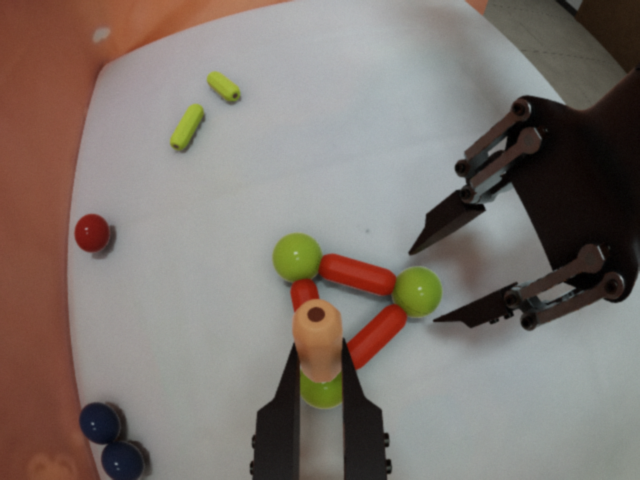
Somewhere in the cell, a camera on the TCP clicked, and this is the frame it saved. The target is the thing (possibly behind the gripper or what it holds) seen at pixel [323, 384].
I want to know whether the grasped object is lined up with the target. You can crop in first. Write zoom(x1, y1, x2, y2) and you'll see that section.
zoom(280, 340, 390, 450)
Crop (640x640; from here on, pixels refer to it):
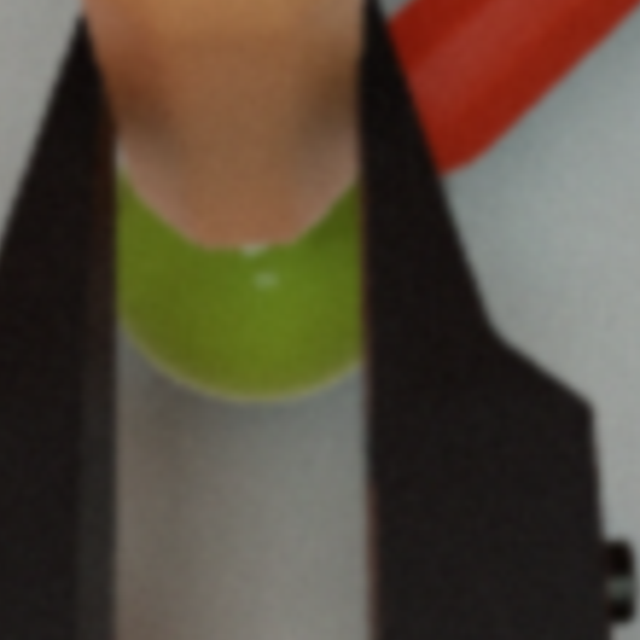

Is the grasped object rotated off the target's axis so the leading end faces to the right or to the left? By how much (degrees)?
right, 0.8°

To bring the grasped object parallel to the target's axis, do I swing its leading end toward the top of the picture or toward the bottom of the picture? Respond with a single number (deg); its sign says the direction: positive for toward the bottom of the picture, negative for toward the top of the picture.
-24.3

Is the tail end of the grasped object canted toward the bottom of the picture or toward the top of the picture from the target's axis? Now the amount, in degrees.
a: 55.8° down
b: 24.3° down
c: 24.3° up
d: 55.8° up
c
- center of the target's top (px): (254, 260)
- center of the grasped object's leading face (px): (256, 270)
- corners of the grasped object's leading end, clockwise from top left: (100, 277), (249, 131), (412, 260), (263, 417)
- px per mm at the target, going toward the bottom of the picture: 9.8
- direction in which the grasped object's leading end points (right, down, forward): [0.05, 0.71, 0.71]
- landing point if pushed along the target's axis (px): (258, 262)
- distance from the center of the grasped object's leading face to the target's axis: 0.5 mm
